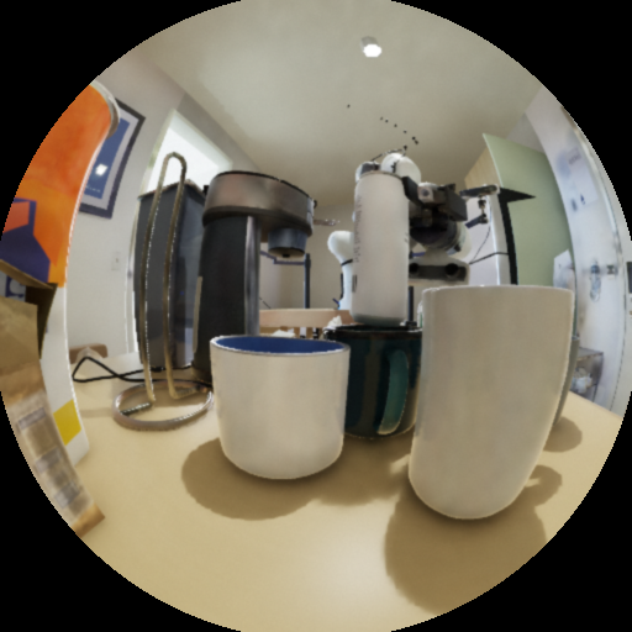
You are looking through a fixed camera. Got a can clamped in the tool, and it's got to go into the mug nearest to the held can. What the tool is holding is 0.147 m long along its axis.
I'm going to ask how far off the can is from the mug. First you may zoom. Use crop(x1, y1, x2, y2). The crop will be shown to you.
crop(240, 150, 440, 350)
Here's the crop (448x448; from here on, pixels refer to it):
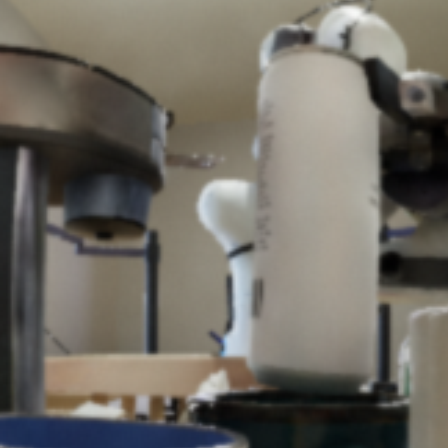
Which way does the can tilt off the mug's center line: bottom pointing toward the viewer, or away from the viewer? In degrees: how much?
2.1° away
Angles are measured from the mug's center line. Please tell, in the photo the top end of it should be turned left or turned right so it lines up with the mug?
left
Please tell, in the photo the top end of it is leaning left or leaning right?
right
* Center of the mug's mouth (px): [305, 397]
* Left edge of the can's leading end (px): [255, 381]
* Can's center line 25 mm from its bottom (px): [313, 329]
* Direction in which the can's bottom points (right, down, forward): [-0.08, 0.99, 0.10]
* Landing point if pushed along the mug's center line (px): [307, 397]
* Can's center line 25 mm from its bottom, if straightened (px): [307, 329]
